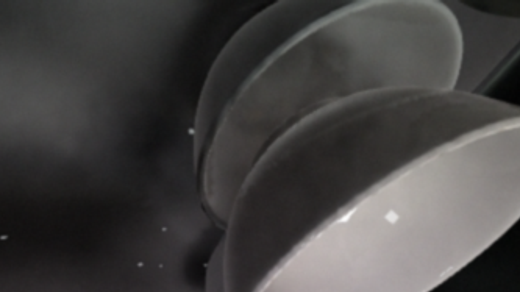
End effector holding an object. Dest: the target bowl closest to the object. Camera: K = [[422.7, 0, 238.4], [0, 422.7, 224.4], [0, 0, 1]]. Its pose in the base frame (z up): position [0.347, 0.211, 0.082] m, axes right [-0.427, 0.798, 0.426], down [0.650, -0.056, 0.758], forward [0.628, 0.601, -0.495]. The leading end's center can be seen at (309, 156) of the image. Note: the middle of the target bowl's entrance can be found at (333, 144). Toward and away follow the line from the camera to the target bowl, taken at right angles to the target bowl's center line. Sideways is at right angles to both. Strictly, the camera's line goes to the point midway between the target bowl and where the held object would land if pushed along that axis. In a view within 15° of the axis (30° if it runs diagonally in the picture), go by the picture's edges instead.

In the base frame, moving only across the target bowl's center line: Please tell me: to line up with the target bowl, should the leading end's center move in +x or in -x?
-x
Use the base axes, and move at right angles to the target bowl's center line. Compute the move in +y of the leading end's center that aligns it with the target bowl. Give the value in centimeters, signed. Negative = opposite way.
1.16
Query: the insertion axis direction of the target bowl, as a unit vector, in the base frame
[0.00, 0.00, -1.00]
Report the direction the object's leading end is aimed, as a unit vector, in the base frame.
[0.02, 0.01, -1.00]
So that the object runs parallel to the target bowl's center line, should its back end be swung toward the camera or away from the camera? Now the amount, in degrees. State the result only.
away, 1°
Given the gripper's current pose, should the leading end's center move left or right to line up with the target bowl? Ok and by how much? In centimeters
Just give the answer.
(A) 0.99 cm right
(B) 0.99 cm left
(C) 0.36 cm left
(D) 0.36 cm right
A
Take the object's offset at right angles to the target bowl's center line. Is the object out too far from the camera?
No
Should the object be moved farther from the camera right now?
Yes
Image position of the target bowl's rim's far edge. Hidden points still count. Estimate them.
(366, 190)
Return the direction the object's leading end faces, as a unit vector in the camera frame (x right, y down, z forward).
[-0.43, -0.74, 0.52]
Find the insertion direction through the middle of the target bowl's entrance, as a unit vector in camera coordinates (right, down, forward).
[-0.43, -0.76, 0.49]
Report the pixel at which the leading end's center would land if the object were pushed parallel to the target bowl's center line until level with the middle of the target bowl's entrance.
(305, 151)
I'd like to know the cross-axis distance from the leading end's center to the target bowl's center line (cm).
1.26 cm
